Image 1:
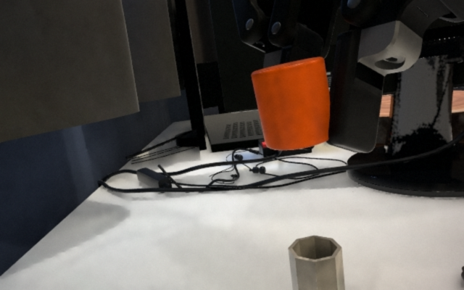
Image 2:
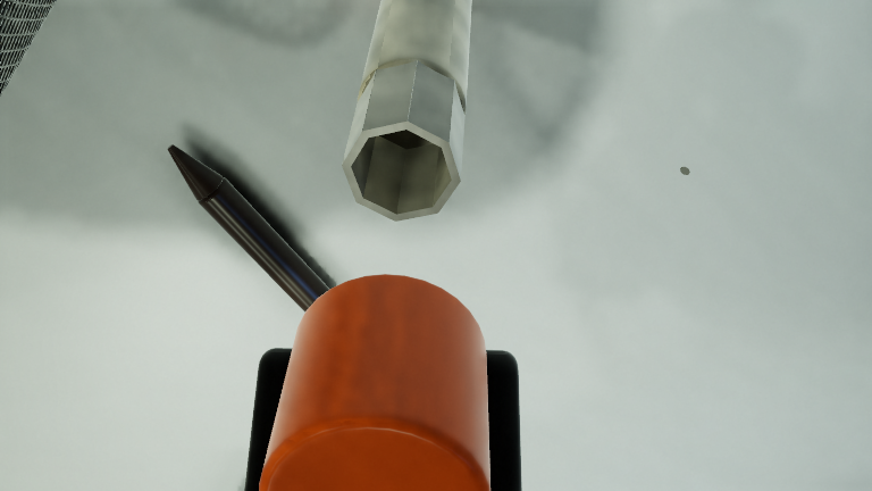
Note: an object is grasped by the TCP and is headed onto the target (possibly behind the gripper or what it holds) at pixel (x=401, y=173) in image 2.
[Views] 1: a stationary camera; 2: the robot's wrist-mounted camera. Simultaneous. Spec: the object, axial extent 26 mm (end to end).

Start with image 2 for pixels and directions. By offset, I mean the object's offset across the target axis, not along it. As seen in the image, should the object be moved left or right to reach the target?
Left
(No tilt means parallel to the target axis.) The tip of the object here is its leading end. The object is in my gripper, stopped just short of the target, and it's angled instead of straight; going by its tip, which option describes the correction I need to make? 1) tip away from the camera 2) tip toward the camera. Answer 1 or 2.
2
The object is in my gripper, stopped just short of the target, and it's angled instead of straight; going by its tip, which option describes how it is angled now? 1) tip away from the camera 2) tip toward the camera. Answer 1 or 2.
1
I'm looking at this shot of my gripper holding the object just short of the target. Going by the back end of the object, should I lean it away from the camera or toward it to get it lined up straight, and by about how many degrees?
Away from the camera, 5.0°
